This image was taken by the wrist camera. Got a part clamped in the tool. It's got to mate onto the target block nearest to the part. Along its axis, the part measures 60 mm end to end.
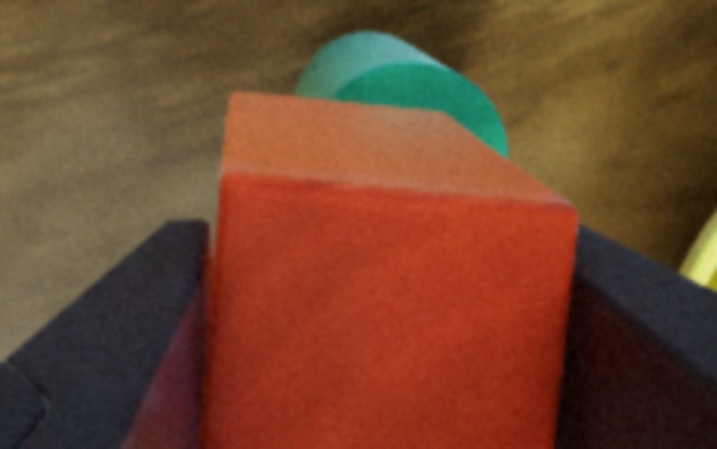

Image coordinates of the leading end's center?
(329, 209)
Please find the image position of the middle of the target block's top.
(409, 159)
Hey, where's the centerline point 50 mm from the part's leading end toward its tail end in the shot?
(372, 324)
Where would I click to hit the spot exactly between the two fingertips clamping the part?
(349, 268)
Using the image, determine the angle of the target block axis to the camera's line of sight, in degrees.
13 degrees
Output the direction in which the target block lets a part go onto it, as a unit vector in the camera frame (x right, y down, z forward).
[0.01, -0.09, 1.00]
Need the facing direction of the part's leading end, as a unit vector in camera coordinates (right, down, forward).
[0.01, -0.08, 1.00]
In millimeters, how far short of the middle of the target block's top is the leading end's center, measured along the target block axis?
Can't tell exactly when looking along the axis: about 5 to 23 mm. A side view would help.
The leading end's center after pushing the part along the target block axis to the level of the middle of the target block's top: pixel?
(322, 190)
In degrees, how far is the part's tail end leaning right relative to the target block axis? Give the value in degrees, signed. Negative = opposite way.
0
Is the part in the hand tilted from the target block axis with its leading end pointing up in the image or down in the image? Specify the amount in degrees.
0 degrees
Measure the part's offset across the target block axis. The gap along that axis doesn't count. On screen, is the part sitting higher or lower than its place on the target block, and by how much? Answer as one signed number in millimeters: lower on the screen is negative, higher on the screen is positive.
-4.5 mm
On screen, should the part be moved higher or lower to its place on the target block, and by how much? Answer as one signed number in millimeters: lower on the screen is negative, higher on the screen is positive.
+4.5 mm
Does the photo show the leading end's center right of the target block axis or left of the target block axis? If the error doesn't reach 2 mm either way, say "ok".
left
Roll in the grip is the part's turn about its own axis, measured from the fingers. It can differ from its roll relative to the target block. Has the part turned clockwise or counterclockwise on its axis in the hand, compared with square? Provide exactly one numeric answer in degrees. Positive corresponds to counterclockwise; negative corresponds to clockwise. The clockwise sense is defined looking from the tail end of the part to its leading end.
-6
